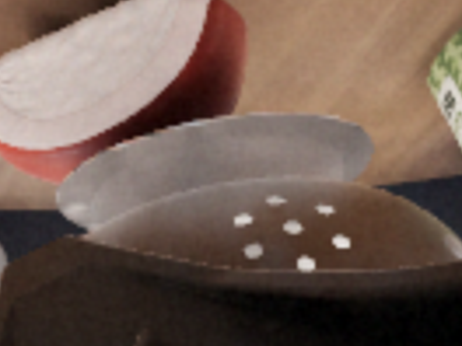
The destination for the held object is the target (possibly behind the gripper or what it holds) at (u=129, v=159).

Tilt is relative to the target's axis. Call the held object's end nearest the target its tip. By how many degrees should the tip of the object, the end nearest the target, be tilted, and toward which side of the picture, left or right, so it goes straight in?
8° to the left

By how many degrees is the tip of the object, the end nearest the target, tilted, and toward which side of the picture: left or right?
8° to the right

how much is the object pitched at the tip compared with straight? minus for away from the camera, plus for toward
+3°

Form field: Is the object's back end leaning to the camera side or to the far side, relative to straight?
The back end leans 3° to the far side.

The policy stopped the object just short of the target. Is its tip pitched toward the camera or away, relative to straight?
Its tip is pitched toward the camera.

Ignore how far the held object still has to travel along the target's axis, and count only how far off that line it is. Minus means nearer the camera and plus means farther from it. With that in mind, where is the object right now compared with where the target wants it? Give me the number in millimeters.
-3.5 mm

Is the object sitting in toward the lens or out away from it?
in

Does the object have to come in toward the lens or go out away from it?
out

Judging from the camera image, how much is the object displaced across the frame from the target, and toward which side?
14.7 mm toward the right

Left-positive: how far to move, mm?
14.7 mm

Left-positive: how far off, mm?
-14.7 mm
